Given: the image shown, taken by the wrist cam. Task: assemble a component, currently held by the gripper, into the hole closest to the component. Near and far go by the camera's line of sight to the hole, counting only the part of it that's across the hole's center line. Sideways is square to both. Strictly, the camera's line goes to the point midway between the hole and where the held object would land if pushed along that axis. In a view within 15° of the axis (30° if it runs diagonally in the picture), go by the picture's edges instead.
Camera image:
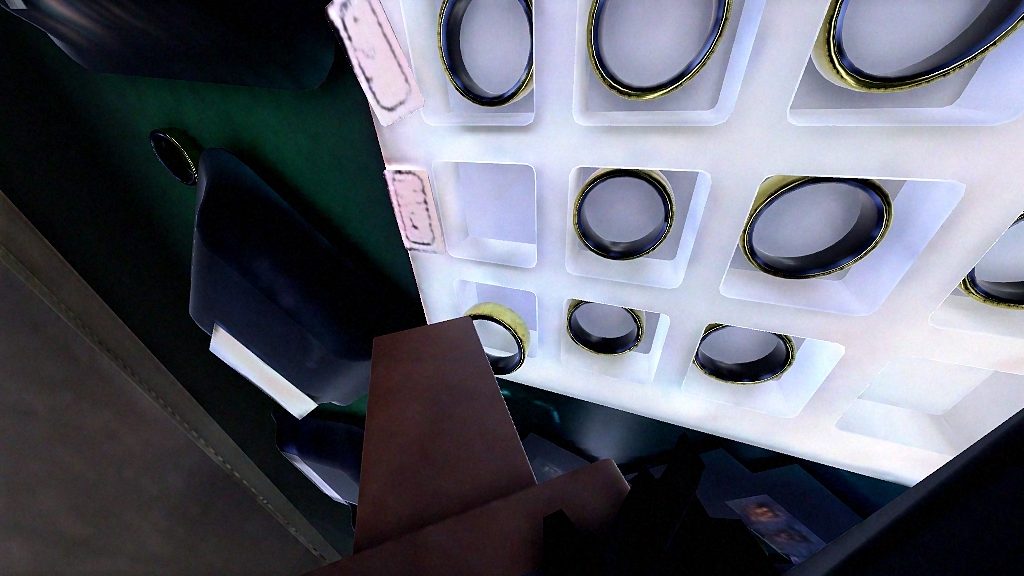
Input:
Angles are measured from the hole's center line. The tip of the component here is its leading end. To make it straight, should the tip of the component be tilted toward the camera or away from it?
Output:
The tip should be tilted 6° toward the camera.

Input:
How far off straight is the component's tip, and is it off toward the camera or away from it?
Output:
6°, away from the camera

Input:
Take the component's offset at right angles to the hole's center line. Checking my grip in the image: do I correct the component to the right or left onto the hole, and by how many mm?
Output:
Left, 1.9 mm

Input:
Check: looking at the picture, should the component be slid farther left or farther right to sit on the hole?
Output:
Farther left
